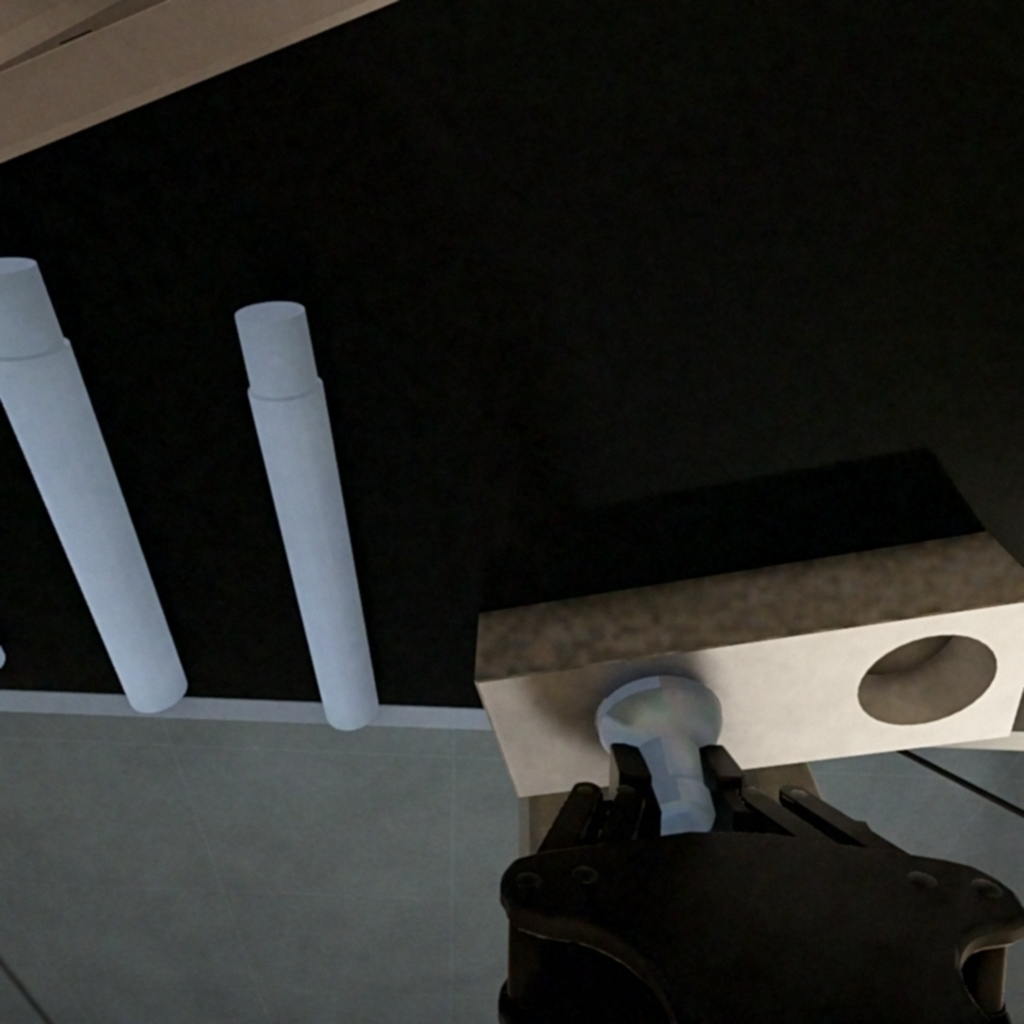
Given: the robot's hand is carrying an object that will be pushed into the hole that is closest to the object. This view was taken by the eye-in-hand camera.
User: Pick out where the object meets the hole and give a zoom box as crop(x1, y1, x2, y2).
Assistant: crop(530, 610, 790, 870)
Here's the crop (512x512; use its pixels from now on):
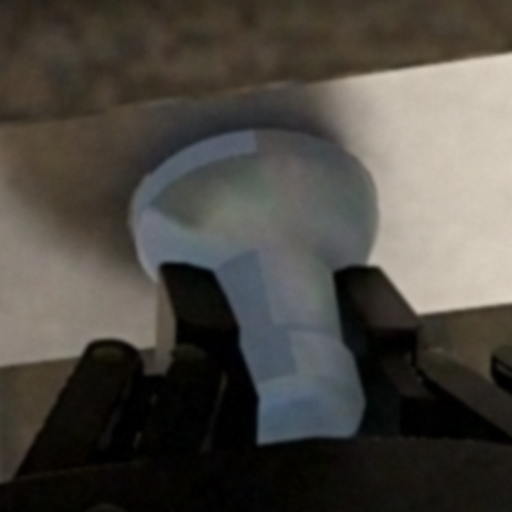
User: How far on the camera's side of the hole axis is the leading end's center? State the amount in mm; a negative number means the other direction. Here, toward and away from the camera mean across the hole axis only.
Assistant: 3.8
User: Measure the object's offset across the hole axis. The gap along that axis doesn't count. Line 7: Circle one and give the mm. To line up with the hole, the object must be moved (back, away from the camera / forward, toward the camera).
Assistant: Back, away from the camera, 3.8 mm
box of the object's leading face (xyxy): [134, 129, 373, 287]
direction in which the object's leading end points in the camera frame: [0.01, -0.55, 0.83]
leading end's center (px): [252, 212]
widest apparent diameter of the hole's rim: 251 px
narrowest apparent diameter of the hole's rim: 161 px
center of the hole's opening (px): [252, 214]
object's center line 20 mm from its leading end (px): [278, 332]
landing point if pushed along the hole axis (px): [249, 198]
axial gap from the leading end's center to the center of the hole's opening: 2.7 mm
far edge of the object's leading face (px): [268, 286]
